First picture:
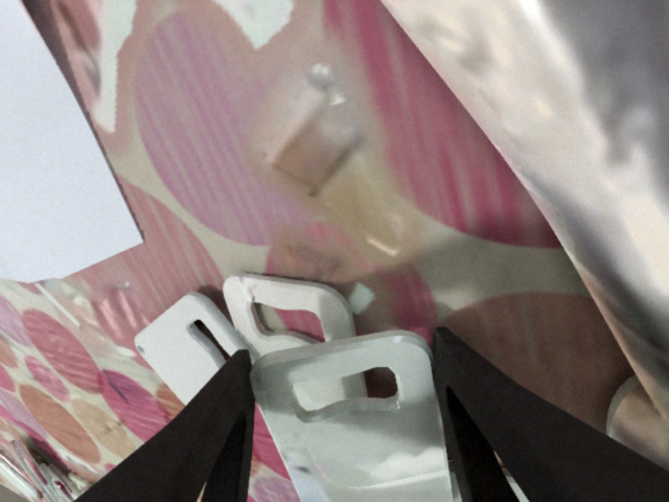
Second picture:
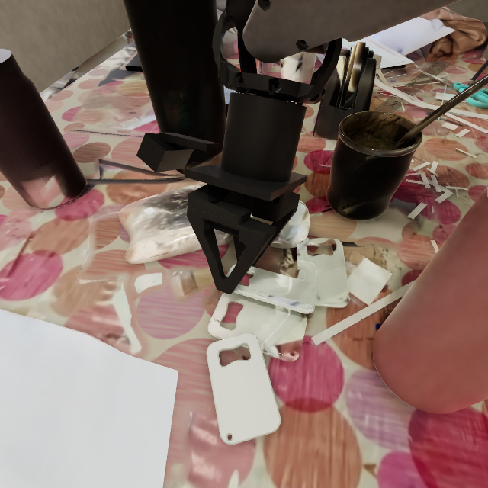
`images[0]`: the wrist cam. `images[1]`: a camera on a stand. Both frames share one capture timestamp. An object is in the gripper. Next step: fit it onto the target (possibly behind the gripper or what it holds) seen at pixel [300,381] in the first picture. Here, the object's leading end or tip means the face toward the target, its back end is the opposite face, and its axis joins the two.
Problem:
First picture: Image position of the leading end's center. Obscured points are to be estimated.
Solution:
(361, 439)
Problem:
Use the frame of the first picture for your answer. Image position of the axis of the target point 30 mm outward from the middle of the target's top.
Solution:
(251, 451)
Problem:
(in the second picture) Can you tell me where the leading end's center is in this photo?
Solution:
(269, 288)
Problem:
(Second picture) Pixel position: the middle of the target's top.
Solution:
(257, 322)
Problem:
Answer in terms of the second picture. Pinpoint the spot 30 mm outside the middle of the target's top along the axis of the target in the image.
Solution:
(257, 306)
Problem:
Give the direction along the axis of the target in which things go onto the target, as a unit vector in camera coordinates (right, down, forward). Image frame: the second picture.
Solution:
[0.04, 0.64, 0.77]
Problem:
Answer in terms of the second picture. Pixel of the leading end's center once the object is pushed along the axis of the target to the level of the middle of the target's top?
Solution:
(269, 295)
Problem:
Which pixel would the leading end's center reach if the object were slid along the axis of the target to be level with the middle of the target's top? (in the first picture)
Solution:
(377, 405)
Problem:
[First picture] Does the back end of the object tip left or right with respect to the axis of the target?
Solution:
Right
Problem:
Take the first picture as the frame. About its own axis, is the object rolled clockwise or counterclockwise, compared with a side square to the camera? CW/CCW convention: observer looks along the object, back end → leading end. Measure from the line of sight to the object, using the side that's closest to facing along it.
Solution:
Counterclockwise
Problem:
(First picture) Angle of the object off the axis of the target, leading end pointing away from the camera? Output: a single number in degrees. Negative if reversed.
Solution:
13
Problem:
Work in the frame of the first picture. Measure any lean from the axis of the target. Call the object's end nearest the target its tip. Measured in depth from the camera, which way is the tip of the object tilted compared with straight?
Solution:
Away from the camera
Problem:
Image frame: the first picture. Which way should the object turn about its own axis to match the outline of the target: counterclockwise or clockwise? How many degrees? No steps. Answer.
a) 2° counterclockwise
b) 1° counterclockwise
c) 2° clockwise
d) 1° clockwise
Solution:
c
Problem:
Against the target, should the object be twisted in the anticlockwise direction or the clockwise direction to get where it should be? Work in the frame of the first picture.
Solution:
clockwise
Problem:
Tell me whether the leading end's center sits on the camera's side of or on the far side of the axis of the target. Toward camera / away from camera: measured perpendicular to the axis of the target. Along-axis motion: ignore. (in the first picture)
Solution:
Camera's side
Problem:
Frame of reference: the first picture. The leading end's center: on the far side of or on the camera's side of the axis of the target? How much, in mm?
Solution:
12.9 mm to the camera's side
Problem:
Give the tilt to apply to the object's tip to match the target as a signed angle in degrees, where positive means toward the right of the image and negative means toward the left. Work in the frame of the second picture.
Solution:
+9°
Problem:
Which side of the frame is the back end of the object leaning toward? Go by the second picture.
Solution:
Right
